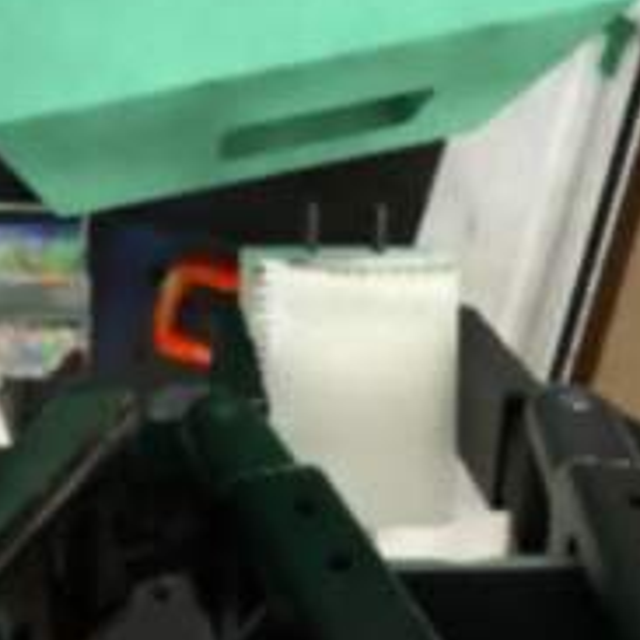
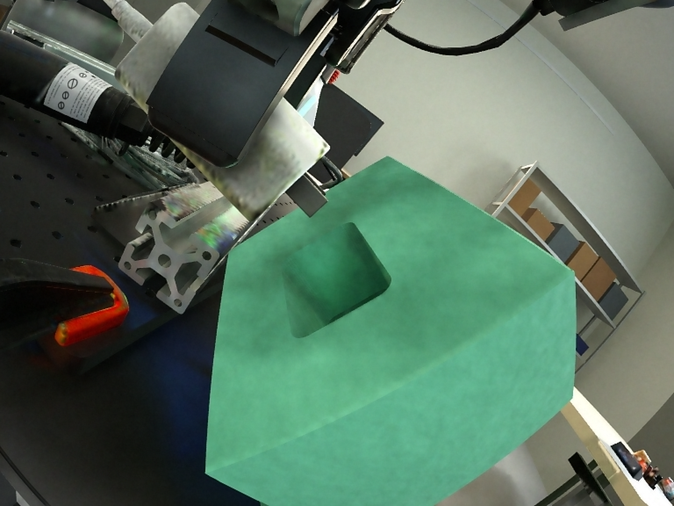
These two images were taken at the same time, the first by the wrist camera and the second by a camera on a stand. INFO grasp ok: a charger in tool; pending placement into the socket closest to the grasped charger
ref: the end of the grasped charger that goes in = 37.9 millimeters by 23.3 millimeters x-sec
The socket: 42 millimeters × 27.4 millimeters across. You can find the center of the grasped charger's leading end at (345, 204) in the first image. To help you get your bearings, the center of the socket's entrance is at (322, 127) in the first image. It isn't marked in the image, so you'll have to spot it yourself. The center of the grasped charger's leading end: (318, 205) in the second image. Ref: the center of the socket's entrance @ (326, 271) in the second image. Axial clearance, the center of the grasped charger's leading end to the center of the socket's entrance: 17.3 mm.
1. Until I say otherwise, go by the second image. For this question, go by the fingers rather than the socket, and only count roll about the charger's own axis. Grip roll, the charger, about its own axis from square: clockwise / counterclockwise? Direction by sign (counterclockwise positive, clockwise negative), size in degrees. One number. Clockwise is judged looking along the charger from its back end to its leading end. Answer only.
0
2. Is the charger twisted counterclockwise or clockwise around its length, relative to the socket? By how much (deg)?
Clockwise, 1°
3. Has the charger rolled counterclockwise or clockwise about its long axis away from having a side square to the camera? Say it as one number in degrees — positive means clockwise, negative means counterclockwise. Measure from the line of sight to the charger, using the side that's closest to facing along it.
6
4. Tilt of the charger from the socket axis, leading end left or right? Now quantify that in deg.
Right, 11°
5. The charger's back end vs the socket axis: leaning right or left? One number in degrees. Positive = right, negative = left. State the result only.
-11
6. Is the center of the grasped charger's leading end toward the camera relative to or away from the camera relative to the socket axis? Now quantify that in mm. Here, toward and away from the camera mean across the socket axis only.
Away, 0.4 mm
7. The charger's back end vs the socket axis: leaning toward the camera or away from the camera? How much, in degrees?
Away, 13°
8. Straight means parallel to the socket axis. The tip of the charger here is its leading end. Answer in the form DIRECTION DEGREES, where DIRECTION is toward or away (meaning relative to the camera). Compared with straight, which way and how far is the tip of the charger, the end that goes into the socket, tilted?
toward 13
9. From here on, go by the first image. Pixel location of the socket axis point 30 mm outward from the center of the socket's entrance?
(359, 274)
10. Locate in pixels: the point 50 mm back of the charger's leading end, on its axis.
(343, 471)
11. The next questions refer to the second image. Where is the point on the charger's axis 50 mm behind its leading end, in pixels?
(187, 68)
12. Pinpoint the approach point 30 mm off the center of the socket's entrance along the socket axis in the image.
(266, 180)
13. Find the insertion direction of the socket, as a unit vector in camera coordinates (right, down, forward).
[0.47, 0.74, 0.48]
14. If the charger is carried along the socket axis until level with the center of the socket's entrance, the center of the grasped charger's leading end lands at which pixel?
(349, 255)
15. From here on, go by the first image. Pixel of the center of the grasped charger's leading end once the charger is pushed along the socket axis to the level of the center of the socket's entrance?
(323, 117)
